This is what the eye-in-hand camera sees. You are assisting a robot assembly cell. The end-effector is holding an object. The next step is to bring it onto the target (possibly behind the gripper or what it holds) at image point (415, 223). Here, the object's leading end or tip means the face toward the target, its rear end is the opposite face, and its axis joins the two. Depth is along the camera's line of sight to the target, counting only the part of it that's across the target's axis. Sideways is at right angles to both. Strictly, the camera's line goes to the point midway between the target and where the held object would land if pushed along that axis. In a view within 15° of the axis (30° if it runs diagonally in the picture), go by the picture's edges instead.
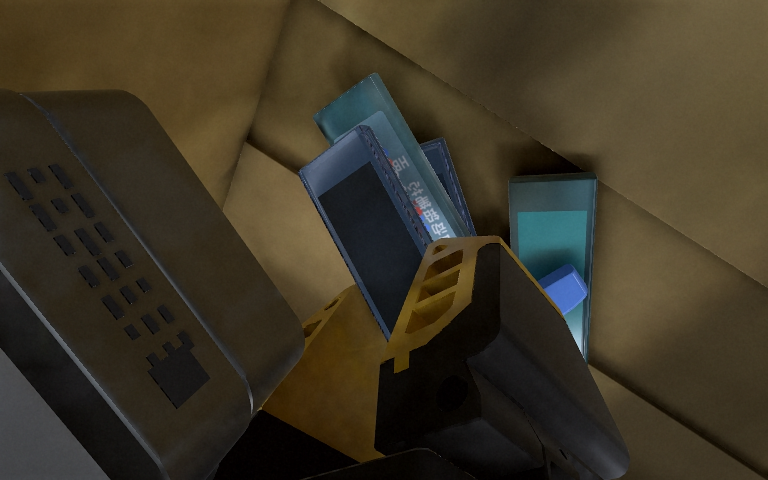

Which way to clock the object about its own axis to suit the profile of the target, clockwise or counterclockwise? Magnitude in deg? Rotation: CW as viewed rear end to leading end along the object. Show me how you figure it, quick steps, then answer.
Across its leading end, its midline runs from [338, 149] to [474, 401]
Matched to the target, that would run from [346, 143] to [465, 403]
So it's rolled about 4° counterclockwise
=> 4 degrees clockwise
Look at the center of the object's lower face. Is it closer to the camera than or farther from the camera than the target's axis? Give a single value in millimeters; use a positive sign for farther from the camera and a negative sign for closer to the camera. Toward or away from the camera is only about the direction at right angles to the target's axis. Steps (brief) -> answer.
Leading end at [405, 272], target at [415, 223]
Gap along the axis ≈ 28.7 mm
Pushed straight on, it lands at [424, 235]
Its miss has a component of 6.2 px farther from the camera
Scale that way ≈ 2.15 px/mm
Offset = 6.2 / 2.15 = 2.9 mm
=> 2.9
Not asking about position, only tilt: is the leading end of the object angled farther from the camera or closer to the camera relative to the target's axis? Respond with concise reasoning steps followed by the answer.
Leading end at [405, 272]
10 mm back along its center line: [393, 280]
If it were straight, that would be at [396, 288]
The difference has a component of 5.0 px closer to the camera
At about 2.4 px/mm, that's 5.0 / 2.4 = 2.1 mm
Its rear end leans asin(2.1 / 10) = 12° that way, so its leading end points farther from the camera
=> farther
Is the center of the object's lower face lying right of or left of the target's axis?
right
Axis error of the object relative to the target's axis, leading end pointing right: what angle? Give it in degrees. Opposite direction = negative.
13
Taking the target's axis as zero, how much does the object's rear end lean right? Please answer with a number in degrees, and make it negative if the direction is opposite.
-13
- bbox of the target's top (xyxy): [313, 83, 507, 333]
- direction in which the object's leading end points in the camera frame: [0.42, -0.17, 0.89]
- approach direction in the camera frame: [0.32, -0.46, 0.83]
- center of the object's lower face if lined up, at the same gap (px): [394, 258]
